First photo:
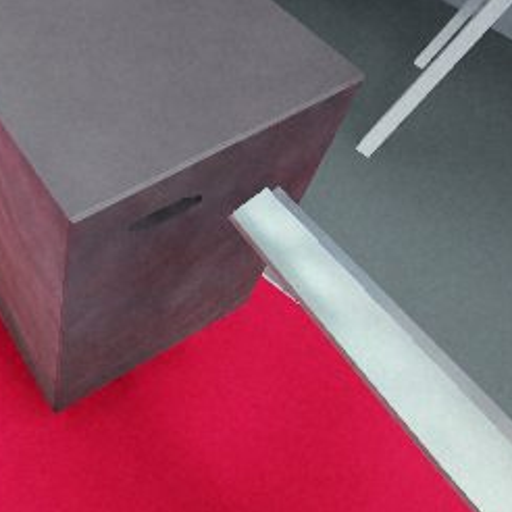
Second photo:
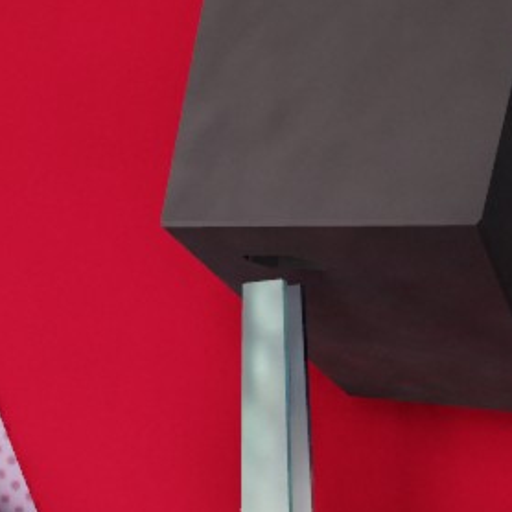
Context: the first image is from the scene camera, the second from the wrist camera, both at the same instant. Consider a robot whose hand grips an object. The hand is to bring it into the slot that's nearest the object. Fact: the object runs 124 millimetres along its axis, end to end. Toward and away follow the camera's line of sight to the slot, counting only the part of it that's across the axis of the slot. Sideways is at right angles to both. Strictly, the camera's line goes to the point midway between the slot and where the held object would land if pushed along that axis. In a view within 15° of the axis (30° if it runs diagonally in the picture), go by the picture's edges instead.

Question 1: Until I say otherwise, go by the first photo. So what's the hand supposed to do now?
Tilt the object's rear end 16° nearer to the camera, pivoting on its leading end. Move the object 7.6 mm to the left and 4.8 mm further from the camera. Then guide it straight in.

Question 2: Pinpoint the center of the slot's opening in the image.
(166, 213)

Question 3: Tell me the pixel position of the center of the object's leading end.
(251, 199)

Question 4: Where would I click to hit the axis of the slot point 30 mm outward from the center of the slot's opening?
(391, 489)

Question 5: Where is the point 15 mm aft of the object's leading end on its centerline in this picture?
(372, 332)

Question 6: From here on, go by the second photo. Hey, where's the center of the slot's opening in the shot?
(283, 262)

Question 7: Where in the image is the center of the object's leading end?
(273, 282)

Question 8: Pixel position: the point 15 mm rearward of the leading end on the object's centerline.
(275, 424)

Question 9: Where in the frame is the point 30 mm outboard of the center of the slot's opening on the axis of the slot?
(233, 507)

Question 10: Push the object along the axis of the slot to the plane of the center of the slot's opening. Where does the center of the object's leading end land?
(284, 226)

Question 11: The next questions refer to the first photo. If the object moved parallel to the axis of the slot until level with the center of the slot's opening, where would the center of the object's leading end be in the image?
(210, 155)
